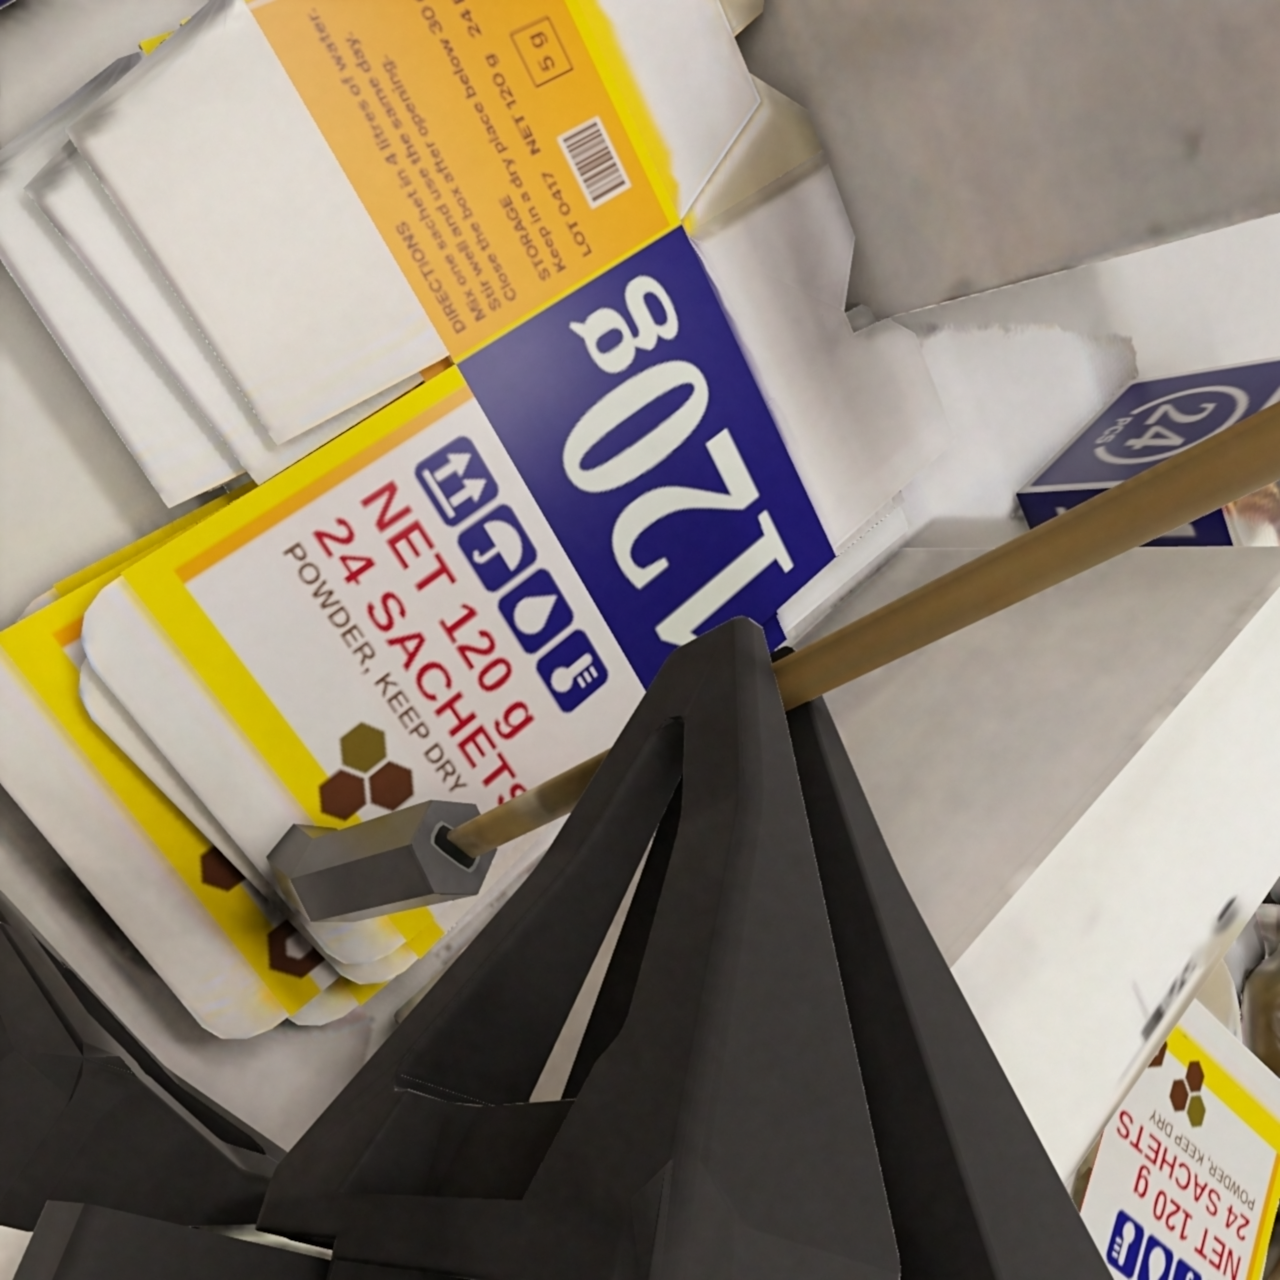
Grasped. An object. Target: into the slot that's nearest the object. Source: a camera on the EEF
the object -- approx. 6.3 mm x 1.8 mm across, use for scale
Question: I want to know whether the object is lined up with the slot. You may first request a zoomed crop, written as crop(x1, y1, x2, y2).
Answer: crop(350, 720, 550, 920)
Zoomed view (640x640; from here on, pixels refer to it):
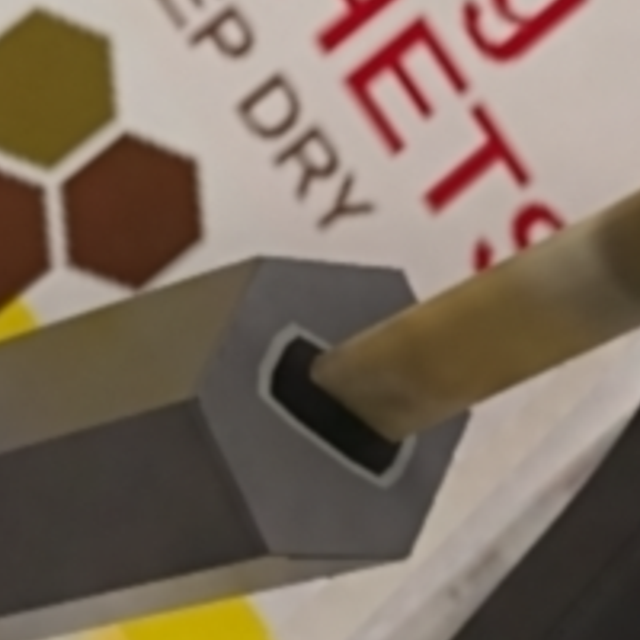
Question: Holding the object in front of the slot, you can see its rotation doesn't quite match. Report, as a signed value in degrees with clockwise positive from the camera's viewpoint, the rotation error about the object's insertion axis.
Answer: +5 degrees
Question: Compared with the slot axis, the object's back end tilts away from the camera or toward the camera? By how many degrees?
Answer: Toward, 4 deg
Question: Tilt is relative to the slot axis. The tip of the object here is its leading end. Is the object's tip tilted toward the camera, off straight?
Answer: No.
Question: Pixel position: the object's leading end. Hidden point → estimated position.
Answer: x=359, y=398
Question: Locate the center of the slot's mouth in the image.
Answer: x=339, y=406
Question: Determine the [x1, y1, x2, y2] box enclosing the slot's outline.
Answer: [270, 335, 405, 476]
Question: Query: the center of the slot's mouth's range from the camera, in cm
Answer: 17.9 cm
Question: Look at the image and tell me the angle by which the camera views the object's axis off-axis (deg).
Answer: 34 deg
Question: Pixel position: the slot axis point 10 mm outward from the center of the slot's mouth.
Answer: x=458, y=373
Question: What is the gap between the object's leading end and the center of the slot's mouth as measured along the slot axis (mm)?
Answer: 1.1 mm
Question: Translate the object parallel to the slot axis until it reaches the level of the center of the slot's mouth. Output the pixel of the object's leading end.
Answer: x=346, y=401
